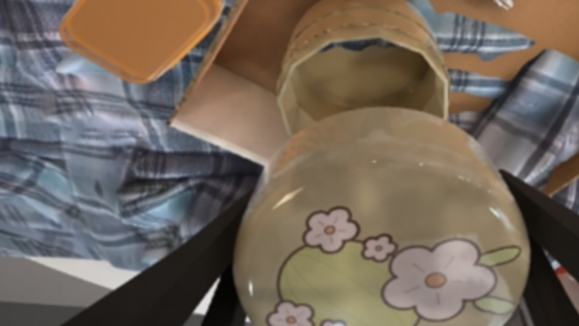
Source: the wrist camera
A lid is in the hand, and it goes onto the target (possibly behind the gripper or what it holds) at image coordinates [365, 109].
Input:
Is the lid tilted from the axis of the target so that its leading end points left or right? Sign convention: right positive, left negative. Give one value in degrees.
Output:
0
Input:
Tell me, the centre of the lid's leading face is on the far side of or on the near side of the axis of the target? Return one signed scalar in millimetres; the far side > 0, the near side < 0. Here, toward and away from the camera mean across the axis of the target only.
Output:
6
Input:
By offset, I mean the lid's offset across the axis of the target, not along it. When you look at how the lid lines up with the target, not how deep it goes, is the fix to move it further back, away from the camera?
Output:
No
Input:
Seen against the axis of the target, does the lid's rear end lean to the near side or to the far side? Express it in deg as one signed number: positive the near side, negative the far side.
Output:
12
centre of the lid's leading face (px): (379, 219)
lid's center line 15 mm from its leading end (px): (383, 269)
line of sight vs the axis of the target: 43 deg
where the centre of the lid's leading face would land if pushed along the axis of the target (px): (373, 119)
